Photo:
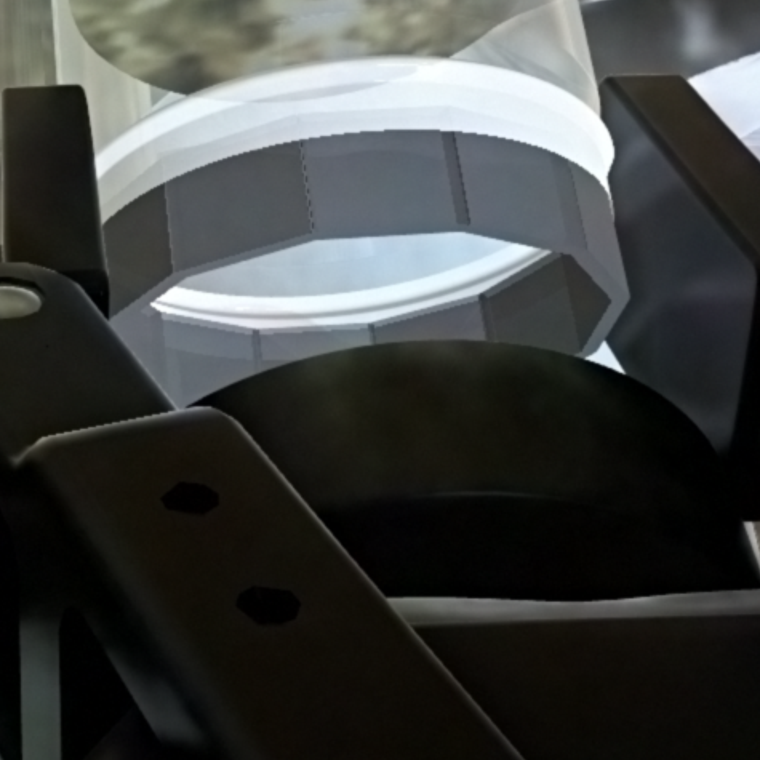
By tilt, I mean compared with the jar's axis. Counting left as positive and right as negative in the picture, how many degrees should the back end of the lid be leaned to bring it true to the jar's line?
2°
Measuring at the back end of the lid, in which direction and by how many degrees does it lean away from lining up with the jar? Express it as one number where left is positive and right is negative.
-2°
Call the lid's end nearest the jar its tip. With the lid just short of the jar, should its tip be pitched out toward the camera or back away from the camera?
Out toward the camera
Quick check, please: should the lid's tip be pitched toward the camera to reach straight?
Yes
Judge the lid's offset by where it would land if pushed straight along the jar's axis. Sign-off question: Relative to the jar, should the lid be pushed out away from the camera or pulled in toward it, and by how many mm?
Out away from the camera, 5.1 mm
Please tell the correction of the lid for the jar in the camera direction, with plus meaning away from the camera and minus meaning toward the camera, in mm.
+5.1 mm
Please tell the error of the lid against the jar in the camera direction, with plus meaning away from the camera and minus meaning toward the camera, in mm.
-5.1 mm
